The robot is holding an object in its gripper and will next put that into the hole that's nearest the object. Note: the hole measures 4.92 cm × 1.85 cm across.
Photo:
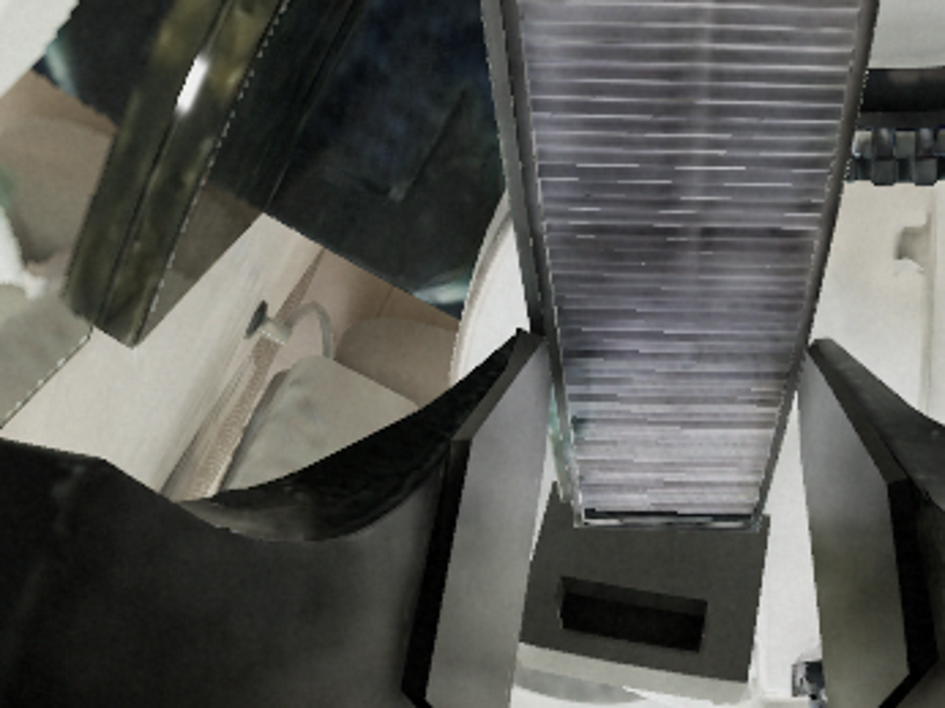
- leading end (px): (658, 506)
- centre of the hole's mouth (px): (628, 614)
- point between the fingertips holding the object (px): (671, 331)

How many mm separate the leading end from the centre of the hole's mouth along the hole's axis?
Unclear from this far: probably 78 to 109 mm. A closer look would settle it.
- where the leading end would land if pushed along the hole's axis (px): (657, 624)

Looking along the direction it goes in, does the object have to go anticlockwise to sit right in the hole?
No

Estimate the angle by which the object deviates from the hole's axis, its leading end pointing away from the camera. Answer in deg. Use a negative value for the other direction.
-1

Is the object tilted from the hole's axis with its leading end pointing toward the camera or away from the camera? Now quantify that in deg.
1° toward

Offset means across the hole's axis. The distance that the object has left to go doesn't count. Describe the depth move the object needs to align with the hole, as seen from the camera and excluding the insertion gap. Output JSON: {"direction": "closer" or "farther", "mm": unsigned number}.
{"direction": "farther", "mm": 3.9}

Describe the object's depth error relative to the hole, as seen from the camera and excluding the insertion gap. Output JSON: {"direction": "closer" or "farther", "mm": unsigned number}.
{"direction": "closer", "mm": 3.9}
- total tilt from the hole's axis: 2°
